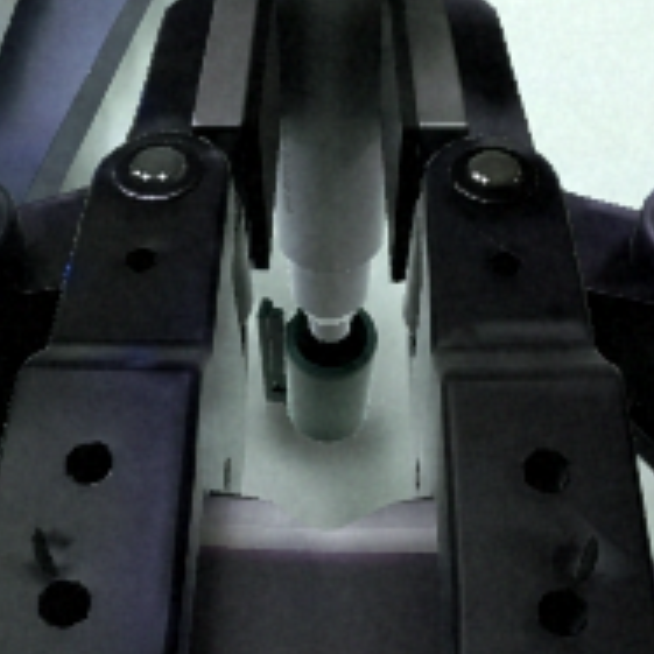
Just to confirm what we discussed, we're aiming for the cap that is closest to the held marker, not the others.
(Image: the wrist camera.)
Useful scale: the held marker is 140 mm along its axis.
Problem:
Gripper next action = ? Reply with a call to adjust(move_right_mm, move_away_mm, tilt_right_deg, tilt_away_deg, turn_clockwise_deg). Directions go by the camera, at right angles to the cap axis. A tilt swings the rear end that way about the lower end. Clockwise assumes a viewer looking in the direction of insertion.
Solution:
adjust(0.2, 2.0, 0, -5, 0)
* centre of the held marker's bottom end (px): (329, 339)
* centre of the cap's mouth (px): (330, 335)
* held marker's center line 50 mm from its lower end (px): (330, 137)
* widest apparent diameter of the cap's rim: 74 px
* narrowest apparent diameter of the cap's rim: 64 px
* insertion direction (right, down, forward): [0.05, 0.67, 0.74]
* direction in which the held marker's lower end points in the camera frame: [0.04, 0.74, 0.67]
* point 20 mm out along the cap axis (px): (331, 276)
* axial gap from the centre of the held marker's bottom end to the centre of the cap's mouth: 2.0 mm
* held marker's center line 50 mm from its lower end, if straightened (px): (330, 161)
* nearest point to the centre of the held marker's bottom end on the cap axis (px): (330, 329)
